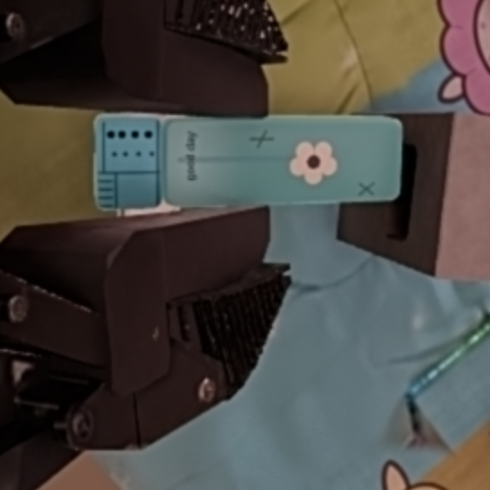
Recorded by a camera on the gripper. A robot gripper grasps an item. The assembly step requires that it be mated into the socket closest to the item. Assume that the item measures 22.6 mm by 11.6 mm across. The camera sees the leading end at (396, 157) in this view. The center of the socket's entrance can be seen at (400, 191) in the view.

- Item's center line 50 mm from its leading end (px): (218, 160)
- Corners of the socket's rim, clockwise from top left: (393, 142), (418, 144), (407, 244), (383, 236)
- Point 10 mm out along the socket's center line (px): (367, 188)
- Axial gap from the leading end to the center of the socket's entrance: 4 mm
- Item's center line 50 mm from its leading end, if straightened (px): (220, 135)
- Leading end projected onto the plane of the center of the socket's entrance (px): (407, 159)

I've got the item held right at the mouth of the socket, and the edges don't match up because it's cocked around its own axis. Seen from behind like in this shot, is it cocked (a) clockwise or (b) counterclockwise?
a

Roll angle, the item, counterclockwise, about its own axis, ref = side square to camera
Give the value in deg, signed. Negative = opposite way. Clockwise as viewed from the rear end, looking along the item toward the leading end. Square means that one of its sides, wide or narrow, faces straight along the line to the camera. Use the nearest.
-8.0

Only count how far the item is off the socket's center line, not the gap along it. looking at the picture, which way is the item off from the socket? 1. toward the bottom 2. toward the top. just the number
2

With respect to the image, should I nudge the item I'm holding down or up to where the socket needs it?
down

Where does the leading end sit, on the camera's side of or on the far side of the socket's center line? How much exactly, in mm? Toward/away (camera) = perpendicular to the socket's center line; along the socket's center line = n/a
Camera's side, 3 mm

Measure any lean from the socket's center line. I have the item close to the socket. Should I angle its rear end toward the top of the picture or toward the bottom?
Top

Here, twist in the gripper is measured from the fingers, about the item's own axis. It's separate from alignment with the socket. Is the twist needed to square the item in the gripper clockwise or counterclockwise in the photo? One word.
counterclockwise

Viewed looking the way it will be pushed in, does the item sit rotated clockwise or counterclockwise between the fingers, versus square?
clockwise
